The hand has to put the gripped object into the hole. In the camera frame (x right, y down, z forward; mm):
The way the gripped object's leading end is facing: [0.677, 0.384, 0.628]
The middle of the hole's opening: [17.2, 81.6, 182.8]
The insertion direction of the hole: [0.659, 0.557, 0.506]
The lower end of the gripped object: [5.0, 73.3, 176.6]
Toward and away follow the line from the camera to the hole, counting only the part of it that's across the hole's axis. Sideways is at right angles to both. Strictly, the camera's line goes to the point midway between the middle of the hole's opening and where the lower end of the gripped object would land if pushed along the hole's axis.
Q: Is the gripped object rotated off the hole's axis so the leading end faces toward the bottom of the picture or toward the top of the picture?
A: up

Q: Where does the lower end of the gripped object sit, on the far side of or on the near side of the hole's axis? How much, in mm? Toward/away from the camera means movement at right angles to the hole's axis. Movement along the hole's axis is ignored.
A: far side, 2.4 mm

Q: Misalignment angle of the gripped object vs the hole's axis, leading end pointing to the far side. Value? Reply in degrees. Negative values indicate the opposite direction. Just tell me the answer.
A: 5
